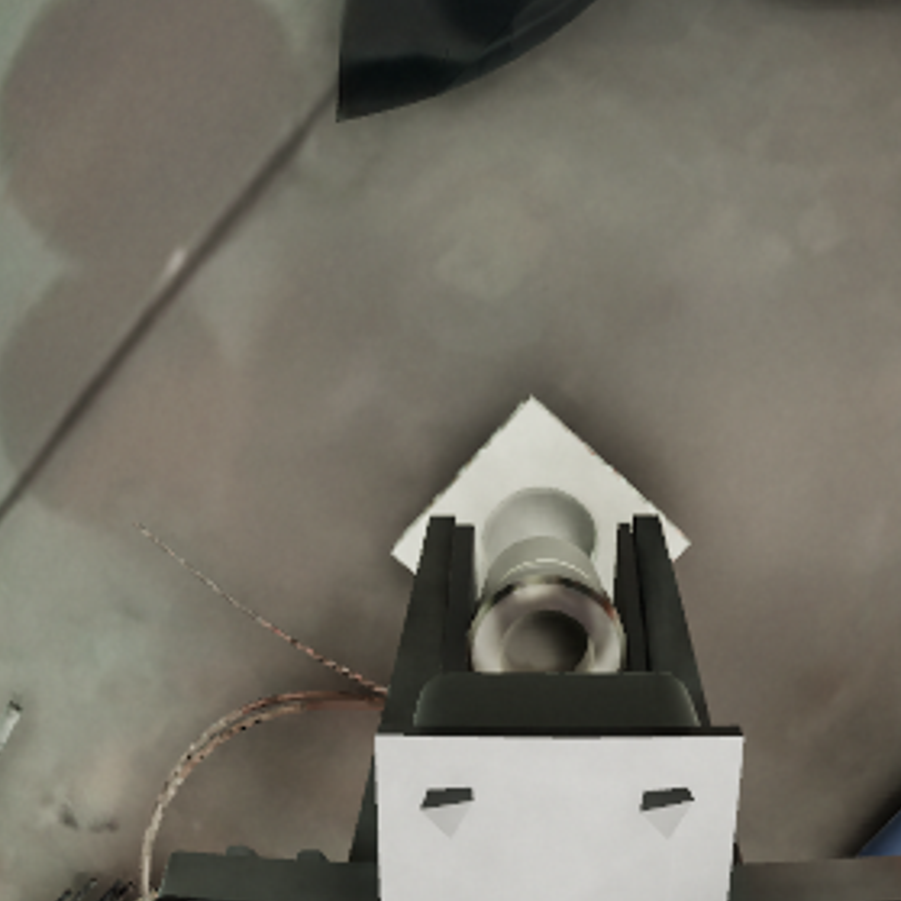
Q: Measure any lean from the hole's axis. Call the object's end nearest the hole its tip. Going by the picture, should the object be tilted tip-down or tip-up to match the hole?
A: tip-up

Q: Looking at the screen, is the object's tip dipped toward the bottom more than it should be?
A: Yes

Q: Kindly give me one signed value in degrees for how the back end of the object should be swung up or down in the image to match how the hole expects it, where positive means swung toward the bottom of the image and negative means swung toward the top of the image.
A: +2°

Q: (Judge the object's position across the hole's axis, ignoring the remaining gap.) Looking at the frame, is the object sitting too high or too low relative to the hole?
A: Too low

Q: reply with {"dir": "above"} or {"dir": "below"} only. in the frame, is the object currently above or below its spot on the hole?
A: {"dir": "below"}

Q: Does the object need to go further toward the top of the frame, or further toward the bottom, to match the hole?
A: Further toward the top
